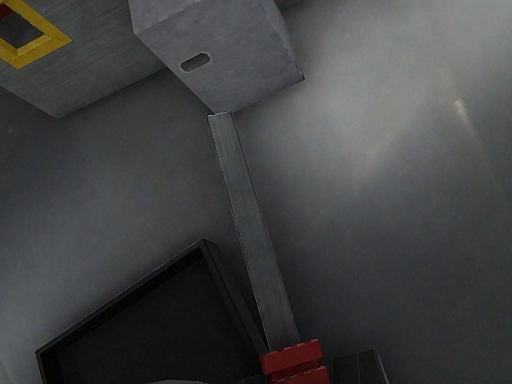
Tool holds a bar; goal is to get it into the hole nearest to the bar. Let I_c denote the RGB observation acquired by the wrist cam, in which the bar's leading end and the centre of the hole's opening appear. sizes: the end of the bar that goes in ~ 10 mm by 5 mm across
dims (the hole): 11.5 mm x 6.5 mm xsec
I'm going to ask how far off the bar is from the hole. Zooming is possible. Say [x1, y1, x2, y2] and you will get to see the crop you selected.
[120, 30, 310, 220]
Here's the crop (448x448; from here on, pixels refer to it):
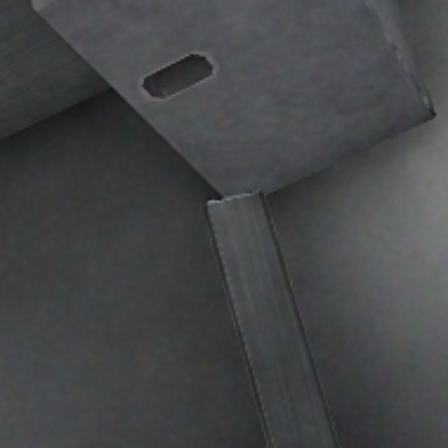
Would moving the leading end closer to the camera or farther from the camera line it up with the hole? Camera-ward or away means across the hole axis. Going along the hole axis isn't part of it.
Closer
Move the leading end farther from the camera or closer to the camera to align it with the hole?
Closer
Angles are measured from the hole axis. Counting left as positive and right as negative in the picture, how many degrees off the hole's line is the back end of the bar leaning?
-2°
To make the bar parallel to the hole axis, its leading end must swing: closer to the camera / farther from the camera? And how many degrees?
7° farther
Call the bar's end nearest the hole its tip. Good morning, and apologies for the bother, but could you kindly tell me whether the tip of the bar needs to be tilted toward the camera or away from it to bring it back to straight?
Away
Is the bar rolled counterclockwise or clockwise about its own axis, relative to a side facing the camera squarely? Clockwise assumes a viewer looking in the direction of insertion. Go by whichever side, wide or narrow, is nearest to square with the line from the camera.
Clockwise
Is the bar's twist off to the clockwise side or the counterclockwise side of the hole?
clockwise
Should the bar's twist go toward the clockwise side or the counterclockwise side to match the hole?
counterclockwise
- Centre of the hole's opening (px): [177, 76]
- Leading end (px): [232, 199]
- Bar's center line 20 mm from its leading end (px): [265, 313]
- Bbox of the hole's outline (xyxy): [142, 54, 213, 98]
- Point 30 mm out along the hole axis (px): [214, 228]
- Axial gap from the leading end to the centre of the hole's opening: 23.9 mm
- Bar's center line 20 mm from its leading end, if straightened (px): [259, 307]
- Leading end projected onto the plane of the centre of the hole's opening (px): [203, 81]
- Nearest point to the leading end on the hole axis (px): [206, 196]
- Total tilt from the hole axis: 7°
